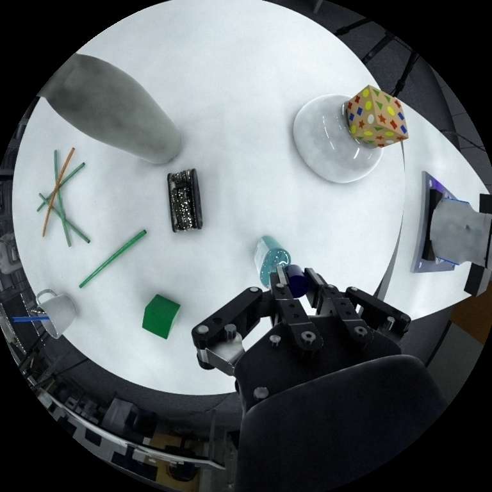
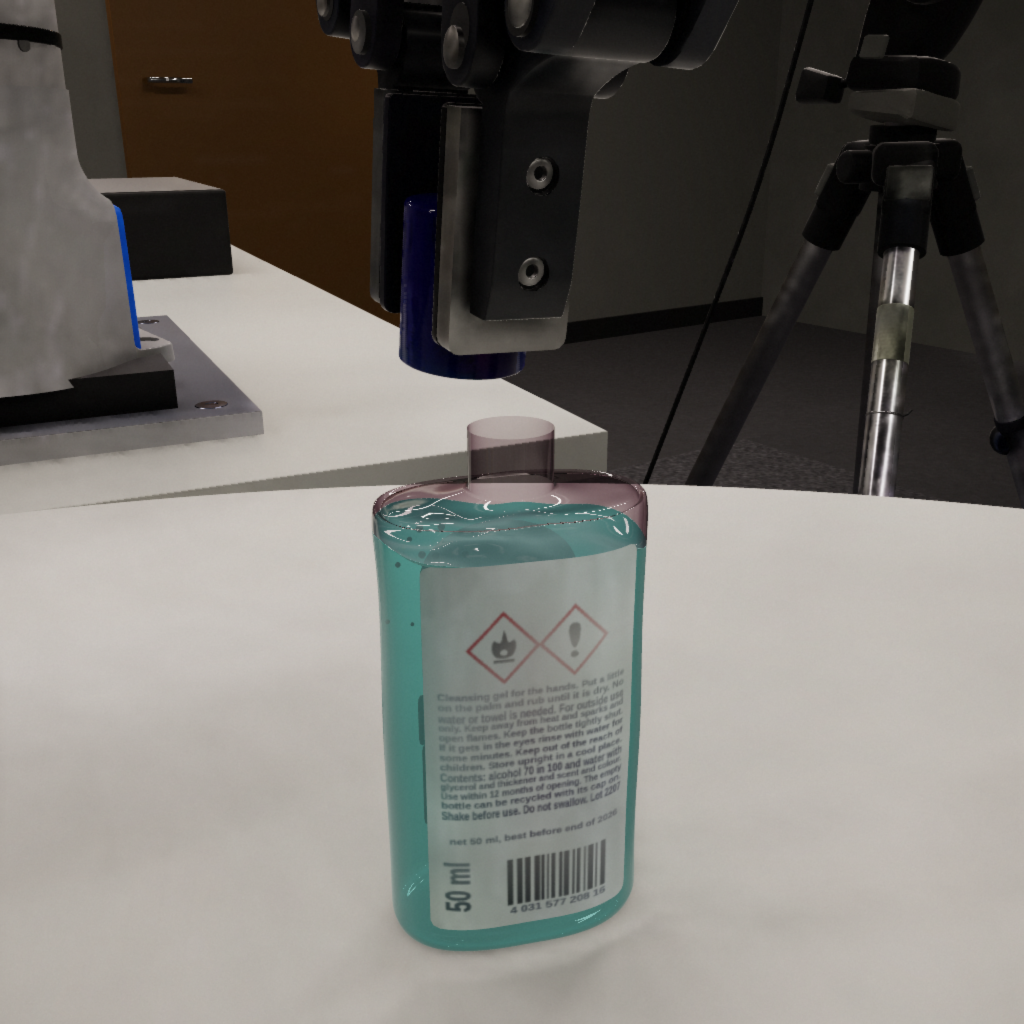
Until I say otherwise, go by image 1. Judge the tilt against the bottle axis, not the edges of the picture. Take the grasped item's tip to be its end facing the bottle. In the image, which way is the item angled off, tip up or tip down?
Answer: Tip up
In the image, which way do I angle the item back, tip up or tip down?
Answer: Tip down
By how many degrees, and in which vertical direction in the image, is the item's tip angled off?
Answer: 3° up
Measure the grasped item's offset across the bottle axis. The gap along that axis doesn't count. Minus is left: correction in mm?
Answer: -12.0 mm
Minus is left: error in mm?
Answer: 12.0 mm
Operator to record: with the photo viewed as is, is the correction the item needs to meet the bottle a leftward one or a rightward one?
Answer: Leftward
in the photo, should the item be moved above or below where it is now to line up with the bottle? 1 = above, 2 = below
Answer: 2
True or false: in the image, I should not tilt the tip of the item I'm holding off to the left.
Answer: False
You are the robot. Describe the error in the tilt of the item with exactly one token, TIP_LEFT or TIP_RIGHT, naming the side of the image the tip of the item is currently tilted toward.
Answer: TIP_RIGHT
